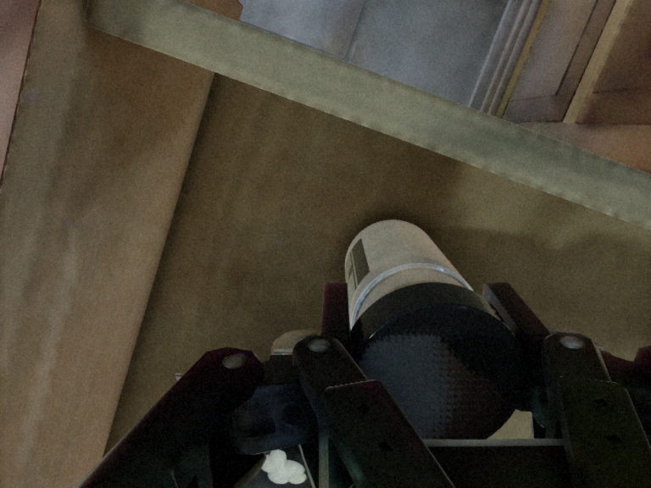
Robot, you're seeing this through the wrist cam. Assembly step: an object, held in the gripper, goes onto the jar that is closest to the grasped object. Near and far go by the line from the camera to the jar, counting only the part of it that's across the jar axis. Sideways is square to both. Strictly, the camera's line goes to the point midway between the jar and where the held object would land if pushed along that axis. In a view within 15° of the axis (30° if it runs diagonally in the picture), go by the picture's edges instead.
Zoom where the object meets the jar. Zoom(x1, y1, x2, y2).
zoom(310, 178, 620, 488)
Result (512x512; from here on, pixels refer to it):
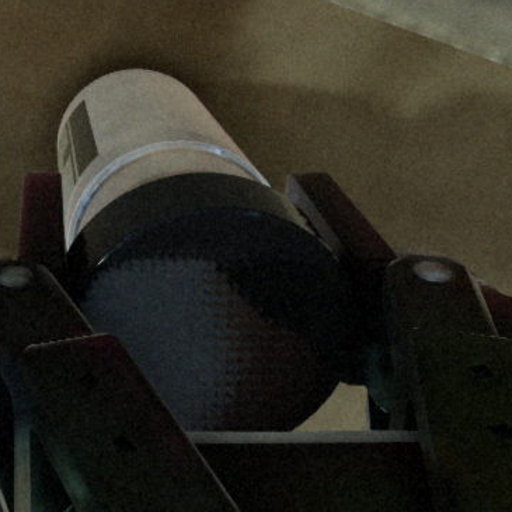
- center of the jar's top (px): (188, 274)
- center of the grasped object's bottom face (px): (192, 296)
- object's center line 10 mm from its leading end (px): (206, 333)
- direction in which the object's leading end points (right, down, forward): [-0.03, -0.35, 0.94]
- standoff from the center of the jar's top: 15 mm
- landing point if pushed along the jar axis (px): (178, 260)
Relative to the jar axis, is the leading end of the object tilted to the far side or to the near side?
near side
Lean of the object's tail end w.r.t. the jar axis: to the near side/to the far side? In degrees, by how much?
8° to the far side
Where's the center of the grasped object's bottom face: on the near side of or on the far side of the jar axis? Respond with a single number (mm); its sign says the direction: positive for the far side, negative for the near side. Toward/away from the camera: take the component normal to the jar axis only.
-3
